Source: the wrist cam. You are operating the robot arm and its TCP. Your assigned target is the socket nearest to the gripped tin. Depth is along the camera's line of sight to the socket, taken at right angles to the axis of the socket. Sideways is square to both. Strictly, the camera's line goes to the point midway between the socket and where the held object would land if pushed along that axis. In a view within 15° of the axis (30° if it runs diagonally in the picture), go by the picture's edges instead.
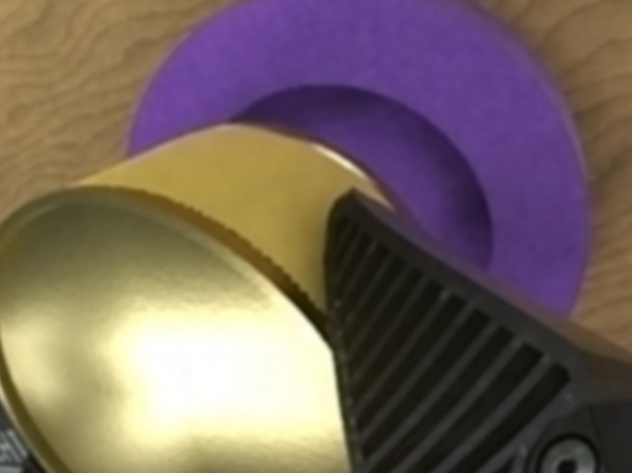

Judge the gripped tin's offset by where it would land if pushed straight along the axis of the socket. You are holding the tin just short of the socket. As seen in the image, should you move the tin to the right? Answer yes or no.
Yes
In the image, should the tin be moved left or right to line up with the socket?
Right
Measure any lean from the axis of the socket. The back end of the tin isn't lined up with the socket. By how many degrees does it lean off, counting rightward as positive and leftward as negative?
-4°
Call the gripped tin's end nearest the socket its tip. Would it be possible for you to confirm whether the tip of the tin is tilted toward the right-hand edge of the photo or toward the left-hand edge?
It is tilted toward the right-hand edge.
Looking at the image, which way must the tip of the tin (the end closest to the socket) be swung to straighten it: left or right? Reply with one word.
left
